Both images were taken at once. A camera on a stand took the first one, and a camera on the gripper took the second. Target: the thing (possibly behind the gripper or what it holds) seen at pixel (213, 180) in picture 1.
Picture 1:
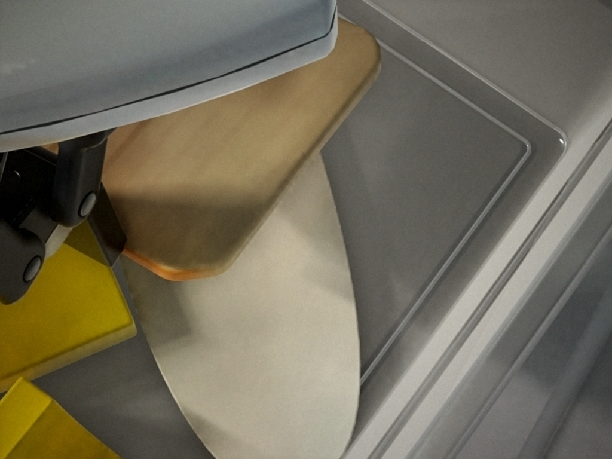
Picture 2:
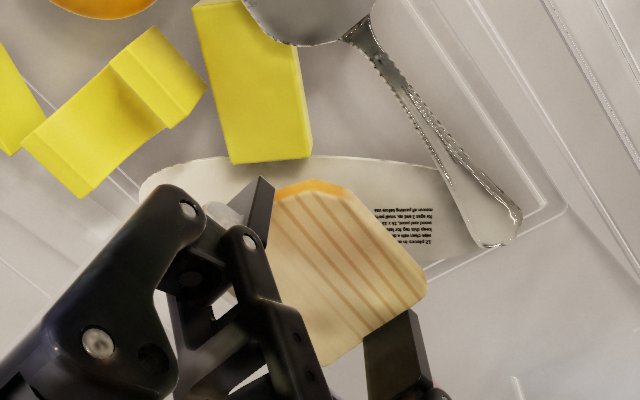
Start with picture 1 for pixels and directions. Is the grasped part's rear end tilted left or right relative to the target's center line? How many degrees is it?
Left, 0.2 degrees

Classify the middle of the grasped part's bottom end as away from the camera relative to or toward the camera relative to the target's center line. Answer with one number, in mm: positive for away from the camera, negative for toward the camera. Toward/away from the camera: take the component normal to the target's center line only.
3.9

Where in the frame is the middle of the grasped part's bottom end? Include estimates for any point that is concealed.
(190,111)

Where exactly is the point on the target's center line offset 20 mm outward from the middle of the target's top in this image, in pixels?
(210,154)

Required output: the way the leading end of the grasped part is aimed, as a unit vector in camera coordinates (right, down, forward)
[0.00, 0.31, 0.95]

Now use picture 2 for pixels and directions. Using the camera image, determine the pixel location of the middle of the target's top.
(315,212)

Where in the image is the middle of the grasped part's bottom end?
(316,267)

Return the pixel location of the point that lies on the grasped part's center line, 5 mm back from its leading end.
(315,276)

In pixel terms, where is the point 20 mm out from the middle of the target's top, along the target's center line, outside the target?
(310,240)

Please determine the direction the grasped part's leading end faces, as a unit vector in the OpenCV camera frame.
[0.07, -0.53, 0.85]

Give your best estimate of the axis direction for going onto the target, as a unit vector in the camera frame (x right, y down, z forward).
[0.09, -0.53, 0.84]

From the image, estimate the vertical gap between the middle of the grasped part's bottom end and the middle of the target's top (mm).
40.1 mm

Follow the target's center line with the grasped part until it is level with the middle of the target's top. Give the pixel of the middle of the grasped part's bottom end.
(325,207)

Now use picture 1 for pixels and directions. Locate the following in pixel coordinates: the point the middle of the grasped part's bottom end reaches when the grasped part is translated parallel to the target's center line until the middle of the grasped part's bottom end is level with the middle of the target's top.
(197,167)

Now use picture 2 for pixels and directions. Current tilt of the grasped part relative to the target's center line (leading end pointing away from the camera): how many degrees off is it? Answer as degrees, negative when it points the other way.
0.2
